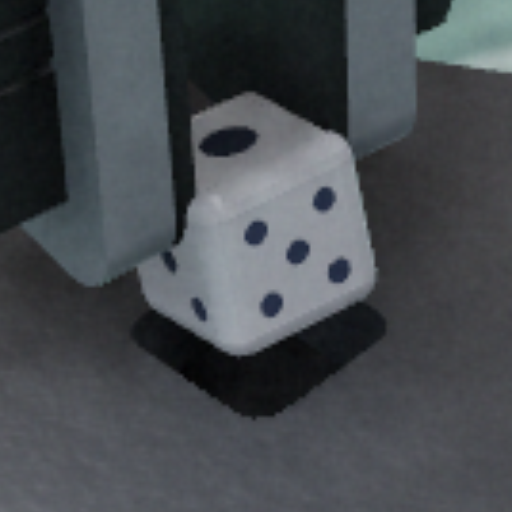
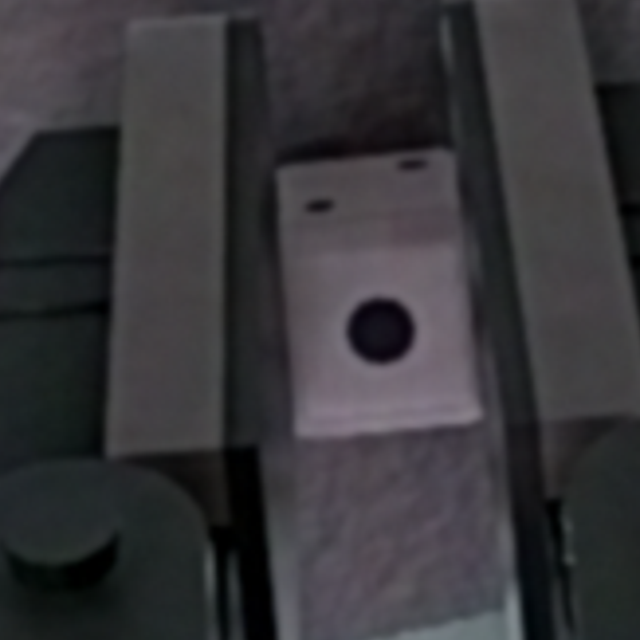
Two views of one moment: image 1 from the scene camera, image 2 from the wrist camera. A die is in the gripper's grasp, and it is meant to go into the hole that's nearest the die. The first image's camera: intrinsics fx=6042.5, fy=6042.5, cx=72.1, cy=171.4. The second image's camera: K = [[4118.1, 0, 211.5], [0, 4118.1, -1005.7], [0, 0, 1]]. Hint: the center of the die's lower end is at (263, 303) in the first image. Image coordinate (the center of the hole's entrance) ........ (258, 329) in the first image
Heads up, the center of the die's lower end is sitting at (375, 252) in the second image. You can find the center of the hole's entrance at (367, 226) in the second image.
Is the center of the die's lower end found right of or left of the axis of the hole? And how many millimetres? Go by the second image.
0 mm
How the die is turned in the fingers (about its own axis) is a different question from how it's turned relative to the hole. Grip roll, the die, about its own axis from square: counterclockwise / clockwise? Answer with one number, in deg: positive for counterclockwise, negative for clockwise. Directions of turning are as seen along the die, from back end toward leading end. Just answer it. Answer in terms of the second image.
1
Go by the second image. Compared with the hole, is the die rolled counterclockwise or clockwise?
Clockwise
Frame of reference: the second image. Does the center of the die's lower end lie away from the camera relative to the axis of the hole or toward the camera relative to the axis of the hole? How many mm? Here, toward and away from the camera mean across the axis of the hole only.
0 mm
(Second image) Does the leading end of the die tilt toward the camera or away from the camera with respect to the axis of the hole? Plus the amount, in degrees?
Away, 16°
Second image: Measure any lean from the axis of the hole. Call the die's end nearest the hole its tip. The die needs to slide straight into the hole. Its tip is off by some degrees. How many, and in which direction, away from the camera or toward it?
16 degrees, away from the camera.
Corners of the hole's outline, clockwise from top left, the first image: (117, 332), (258, 233), (400, 325), (258, 428)
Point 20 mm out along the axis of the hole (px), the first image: (247, 85)
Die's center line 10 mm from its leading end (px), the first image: (233, 162)
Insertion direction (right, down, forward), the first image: [0.05, 0.74, 0.67]
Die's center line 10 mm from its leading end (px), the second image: (380, 320)
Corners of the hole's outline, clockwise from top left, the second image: (228, 161), (447, 106), (505, 290), (289, 344)
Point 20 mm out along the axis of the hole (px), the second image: (385, 467)
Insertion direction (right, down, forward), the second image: [-0.01, -0.32, 0.95]
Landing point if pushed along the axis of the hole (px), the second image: (373, 228)
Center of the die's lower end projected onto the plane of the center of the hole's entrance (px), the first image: (264, 328)
